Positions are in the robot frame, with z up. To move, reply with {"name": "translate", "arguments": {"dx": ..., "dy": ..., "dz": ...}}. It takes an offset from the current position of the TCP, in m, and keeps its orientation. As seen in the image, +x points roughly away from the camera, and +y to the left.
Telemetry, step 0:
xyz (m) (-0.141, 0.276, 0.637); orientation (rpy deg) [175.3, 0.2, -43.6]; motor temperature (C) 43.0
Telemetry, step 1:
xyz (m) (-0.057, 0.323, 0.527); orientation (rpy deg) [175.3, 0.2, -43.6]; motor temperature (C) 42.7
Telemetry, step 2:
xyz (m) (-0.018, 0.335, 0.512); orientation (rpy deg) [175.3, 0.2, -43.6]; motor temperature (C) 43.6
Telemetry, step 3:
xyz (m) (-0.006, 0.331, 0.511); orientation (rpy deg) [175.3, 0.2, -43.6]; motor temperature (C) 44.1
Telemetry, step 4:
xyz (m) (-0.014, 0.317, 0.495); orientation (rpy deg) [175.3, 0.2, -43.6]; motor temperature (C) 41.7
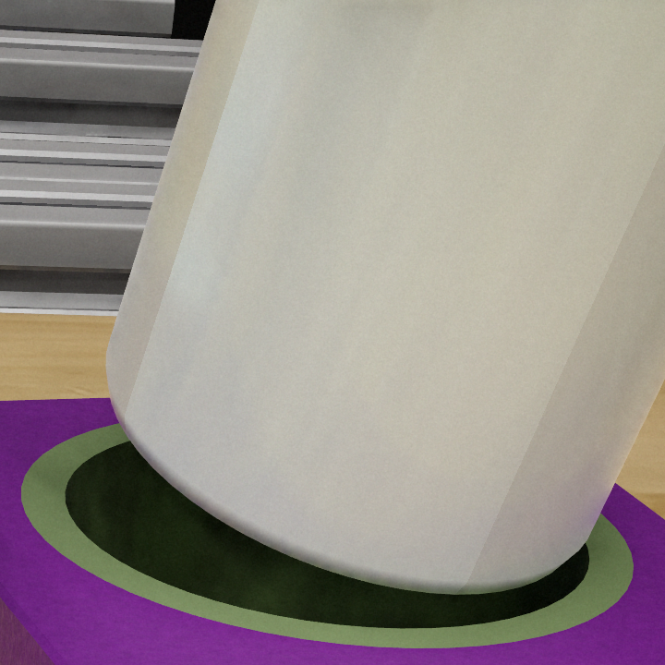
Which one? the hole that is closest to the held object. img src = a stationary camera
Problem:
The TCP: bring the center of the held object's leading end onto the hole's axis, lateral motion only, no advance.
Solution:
{"name": "translate", "arguments": {"dx": 0.000, "dy": 0.001, "dz": 0.000}}
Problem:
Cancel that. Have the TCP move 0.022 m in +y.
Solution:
{"name": "translate", "arguments": {"dx": 0.000, "dy": 0.022, "dz": 0.000}}
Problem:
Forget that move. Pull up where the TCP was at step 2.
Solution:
(-0.018, 0.335, 0.512)
